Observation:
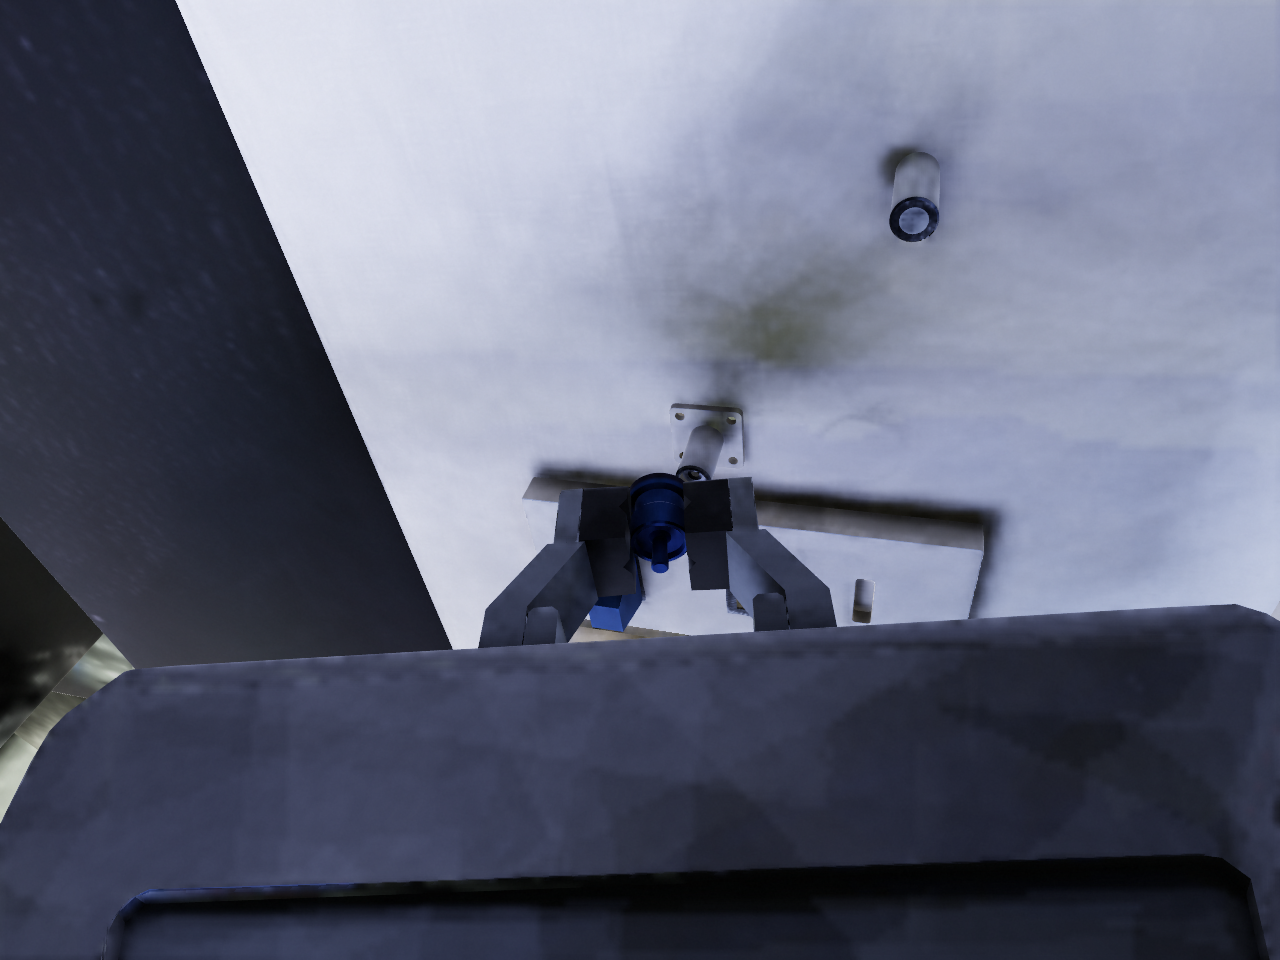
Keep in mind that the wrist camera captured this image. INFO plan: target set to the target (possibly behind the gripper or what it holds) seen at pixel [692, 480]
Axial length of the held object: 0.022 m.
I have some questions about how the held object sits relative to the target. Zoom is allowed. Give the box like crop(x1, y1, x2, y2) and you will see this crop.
crop(570, 440, 770, 640)
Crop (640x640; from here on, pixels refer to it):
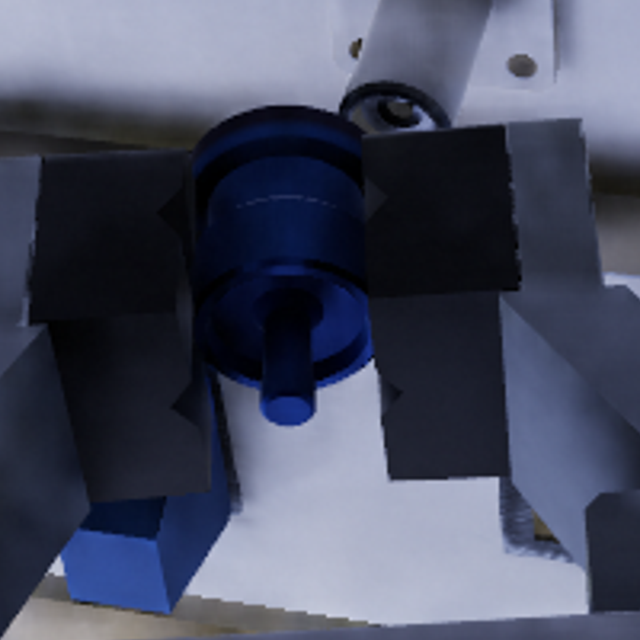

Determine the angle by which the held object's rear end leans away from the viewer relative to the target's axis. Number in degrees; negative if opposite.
-4

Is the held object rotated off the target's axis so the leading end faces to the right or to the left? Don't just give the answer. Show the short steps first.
Leading end at (286, 175)
20 mm back along its center line: (288, 390)
If it were straight, that would be at (209, 383)
The difference has a component of 75.9 px to the right
At about 15.48 px/mm, that's 75.9 / 15.48 = 4.9 mm
Its rear end leans asin(4.9 / 20) = 14° that way, so its leading end points to the left
So: left

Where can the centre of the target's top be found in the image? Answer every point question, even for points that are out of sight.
(392, 130)

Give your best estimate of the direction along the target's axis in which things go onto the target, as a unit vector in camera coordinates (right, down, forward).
[0.26, -0.66, 0.70]

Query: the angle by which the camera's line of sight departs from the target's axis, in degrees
44°

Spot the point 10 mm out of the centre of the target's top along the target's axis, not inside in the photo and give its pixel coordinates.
(360, 227)

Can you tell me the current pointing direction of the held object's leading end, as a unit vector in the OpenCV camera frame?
[0.01, -0.68, 0.73]

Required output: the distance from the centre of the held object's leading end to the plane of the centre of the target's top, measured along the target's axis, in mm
6.4 mm

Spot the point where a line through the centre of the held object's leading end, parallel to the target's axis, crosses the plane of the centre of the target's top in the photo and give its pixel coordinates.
(308, 114)
